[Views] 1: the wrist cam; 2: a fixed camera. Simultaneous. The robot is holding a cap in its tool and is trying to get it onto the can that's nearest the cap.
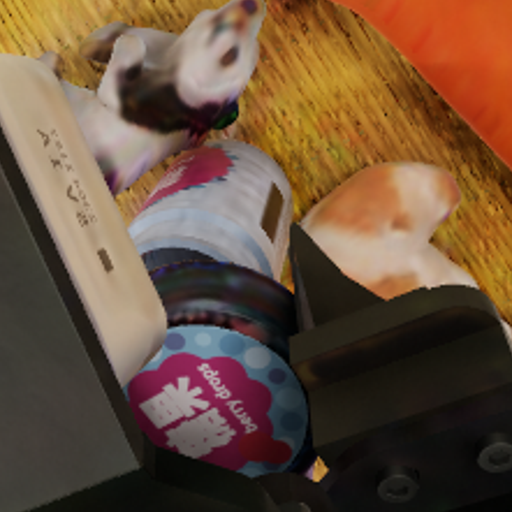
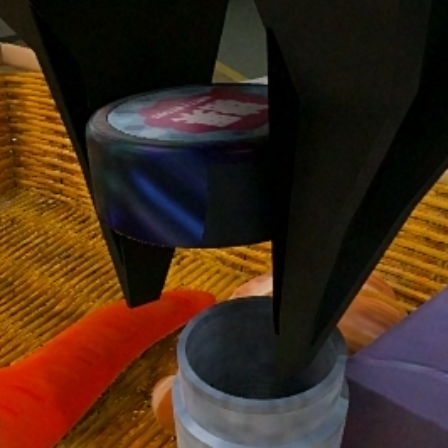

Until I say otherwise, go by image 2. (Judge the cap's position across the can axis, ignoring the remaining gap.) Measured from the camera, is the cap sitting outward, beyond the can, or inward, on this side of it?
Outward

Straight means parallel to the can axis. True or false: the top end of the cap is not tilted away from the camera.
False

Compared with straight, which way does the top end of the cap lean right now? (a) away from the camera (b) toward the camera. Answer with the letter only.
a

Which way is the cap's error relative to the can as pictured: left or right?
Left

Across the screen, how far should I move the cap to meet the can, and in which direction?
10.5 mm to the right
